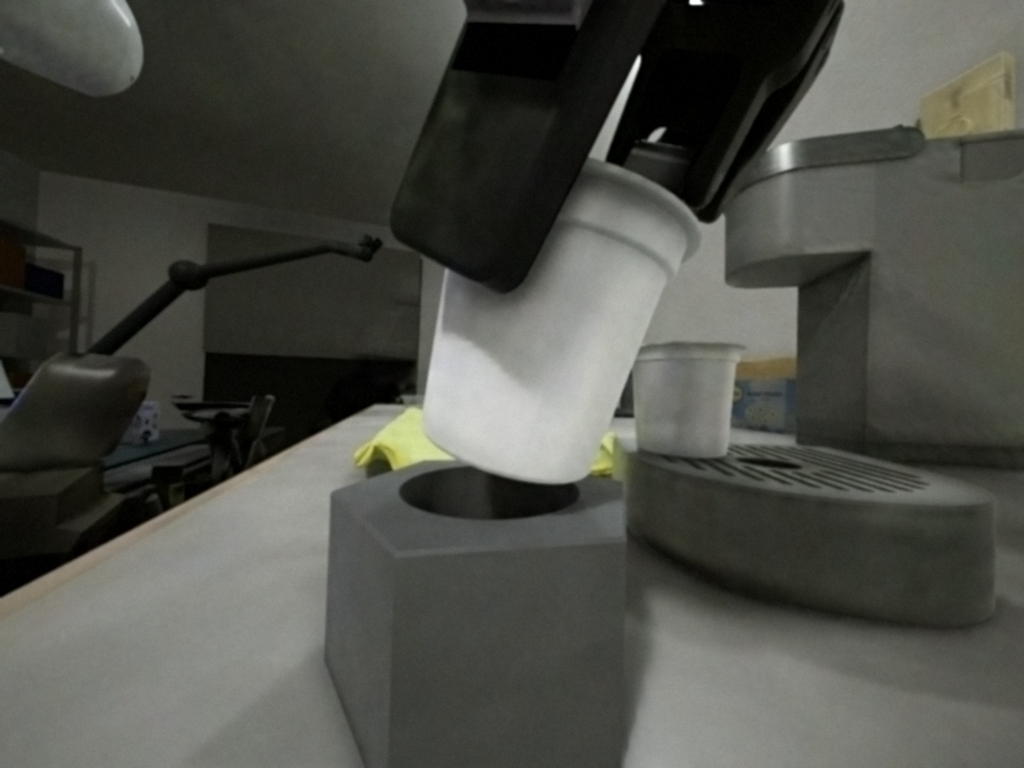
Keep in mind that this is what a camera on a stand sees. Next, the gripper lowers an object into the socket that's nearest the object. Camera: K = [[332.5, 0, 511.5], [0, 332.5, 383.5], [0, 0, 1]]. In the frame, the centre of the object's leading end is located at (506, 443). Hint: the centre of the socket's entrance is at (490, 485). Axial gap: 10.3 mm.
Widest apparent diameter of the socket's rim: 181 px
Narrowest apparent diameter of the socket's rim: 54 px
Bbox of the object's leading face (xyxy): [419, 414, 590, 487]
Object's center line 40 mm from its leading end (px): (558, 253)
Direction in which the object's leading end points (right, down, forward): [-0.26, 0.96, 0.13]
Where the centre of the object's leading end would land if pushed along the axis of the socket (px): (504, 492)
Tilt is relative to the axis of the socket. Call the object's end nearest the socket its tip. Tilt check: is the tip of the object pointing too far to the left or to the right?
left
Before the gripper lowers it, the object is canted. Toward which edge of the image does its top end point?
Right
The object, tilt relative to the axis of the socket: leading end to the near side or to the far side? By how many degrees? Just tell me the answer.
Far side, 9°
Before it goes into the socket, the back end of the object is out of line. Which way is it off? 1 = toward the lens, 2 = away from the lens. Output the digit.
1
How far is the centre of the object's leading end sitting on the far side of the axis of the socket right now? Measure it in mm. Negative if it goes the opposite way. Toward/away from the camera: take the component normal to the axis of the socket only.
-5
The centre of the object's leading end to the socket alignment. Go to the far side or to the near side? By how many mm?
Far side, 5 mm
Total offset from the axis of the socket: 6 mm
